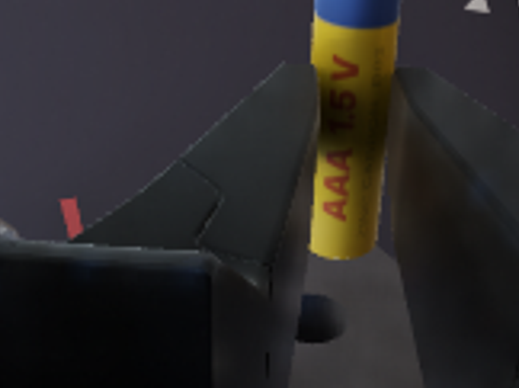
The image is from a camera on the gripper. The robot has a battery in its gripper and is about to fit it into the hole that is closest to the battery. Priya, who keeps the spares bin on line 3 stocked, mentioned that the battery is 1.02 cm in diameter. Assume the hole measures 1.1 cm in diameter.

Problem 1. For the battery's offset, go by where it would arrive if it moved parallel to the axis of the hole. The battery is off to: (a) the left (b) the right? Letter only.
b

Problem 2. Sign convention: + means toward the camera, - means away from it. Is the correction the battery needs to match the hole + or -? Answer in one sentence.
The correction is +.
